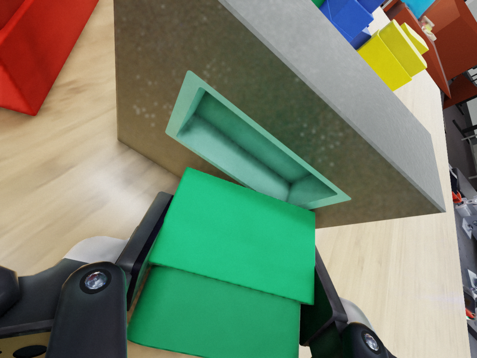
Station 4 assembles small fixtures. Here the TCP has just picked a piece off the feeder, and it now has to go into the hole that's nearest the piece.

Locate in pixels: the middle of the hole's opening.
(252, 164)
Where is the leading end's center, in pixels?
(243, 202)
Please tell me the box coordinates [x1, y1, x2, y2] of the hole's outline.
[175, 85, 338, 209]
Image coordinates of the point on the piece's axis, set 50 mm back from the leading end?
(218, 320)
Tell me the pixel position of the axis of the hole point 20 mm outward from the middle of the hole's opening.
(235, 204)
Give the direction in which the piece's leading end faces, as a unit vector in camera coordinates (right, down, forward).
[0.20, -0.83, 0.53]
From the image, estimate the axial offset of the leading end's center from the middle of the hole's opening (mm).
6.1 mm
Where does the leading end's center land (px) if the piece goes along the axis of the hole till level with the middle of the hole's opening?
(247, 193)
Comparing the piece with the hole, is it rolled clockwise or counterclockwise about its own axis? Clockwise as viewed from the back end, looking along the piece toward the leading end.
Counterclockwise
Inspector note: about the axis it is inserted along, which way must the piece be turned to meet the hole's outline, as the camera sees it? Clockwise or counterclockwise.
clockwise
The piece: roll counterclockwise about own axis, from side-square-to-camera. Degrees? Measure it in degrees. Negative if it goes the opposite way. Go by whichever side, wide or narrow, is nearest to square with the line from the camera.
-15.0
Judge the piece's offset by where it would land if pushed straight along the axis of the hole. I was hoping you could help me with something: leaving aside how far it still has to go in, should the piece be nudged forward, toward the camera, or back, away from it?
forward
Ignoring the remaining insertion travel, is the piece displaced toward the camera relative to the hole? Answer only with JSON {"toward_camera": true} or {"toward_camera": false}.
{"toward_camera": false}
